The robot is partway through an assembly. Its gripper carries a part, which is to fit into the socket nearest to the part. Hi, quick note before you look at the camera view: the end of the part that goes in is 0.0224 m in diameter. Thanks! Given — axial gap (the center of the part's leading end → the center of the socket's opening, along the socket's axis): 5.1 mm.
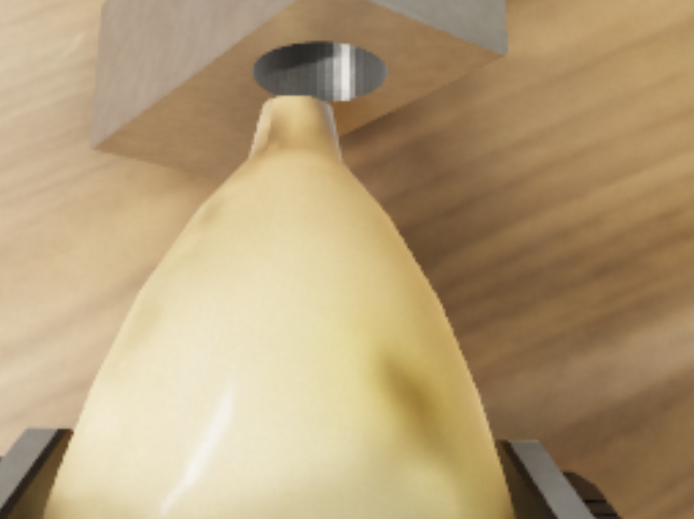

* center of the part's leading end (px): x=297, y=104
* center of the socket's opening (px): x=319, y=74
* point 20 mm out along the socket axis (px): x=319, y=183
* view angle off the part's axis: 66 degrees
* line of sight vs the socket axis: 64 degrees
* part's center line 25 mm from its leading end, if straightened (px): x=295, y=244
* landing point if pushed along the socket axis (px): x=298, y=77
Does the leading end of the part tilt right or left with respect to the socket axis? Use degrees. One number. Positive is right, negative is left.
1
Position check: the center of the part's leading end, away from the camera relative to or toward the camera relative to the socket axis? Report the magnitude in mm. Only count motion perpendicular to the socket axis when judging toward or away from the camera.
1.4 mm away
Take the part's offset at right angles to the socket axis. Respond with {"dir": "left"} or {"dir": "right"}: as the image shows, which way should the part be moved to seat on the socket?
{"dir": "right"}
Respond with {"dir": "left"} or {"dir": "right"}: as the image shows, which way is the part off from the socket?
{"dir": "left"}
